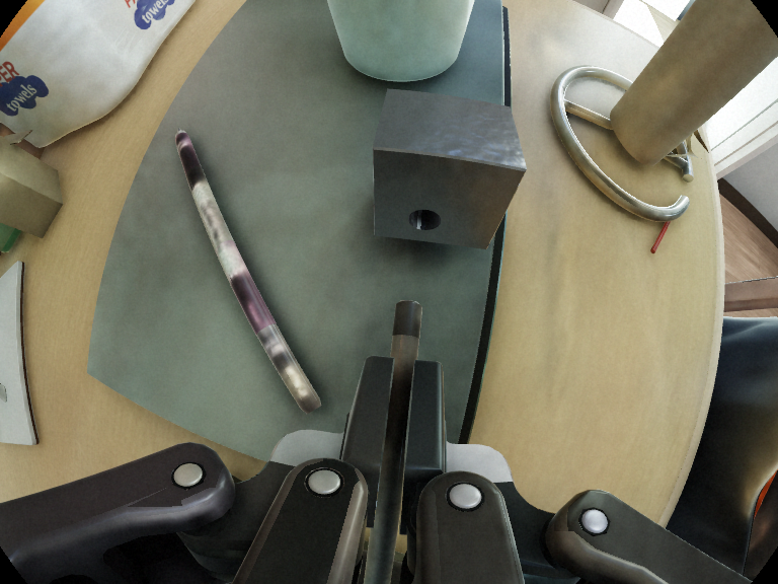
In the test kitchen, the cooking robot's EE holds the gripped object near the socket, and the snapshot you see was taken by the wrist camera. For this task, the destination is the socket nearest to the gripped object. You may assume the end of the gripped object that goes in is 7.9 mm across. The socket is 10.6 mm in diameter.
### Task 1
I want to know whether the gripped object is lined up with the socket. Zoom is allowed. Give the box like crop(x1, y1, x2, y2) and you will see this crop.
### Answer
crop(280, 140, 560, 420)
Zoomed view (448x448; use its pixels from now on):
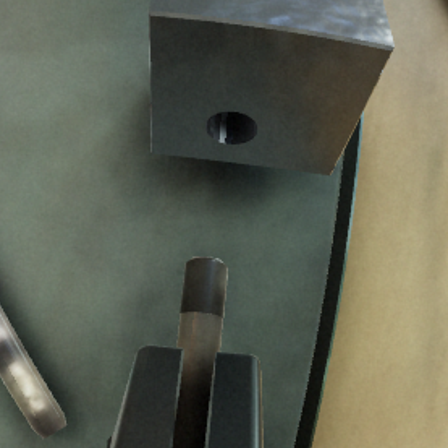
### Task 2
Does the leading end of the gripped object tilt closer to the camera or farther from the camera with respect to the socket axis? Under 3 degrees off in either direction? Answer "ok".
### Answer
closer
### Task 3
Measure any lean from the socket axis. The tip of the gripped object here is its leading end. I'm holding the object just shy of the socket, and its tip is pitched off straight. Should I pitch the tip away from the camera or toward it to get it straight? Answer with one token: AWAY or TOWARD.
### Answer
AWAY
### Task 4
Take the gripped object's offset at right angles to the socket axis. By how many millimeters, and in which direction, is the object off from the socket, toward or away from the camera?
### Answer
4 mm away from the camera
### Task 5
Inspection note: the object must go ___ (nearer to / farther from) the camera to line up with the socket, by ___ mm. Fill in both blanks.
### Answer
Nearer to, 4 mm
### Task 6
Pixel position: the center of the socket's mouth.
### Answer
[231, 128]
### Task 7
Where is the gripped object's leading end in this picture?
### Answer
[206, 261]
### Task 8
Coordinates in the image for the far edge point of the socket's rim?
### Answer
[230, 144]
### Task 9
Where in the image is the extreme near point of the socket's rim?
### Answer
[233, 111]
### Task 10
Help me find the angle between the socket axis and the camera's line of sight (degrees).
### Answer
51 degrees
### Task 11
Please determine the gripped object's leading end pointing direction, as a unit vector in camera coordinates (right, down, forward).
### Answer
[0.11, -0.94, 0.32]
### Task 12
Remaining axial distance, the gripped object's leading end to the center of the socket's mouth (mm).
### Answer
28 mm
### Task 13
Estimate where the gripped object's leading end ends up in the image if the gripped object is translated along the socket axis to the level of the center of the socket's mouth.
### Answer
[217, 140]
